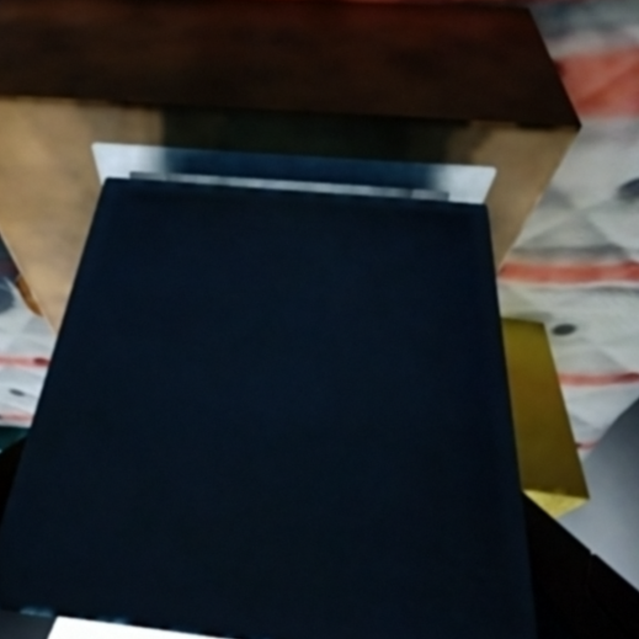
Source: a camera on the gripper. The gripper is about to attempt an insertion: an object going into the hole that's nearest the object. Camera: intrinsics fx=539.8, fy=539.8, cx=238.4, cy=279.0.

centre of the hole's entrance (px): x=277, y=281
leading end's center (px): x=281, y=280
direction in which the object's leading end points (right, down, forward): [0.12, -0.87, 0.47]
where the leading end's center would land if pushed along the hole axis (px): x=283, y=248

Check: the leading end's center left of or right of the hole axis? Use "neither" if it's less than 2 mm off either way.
neither

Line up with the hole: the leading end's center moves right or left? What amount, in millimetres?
left, 0.8 mm

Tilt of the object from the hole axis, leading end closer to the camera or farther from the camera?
closer

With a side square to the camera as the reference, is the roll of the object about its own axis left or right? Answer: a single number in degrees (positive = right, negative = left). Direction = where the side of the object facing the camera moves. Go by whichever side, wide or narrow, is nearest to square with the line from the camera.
0

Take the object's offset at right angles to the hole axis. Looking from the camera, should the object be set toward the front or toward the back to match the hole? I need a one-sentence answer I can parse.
It should be set toward the back.

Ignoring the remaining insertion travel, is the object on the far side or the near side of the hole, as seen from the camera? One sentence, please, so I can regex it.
It is on the near side.

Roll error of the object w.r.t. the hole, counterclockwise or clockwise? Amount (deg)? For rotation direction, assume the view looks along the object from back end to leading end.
0°
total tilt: 10°
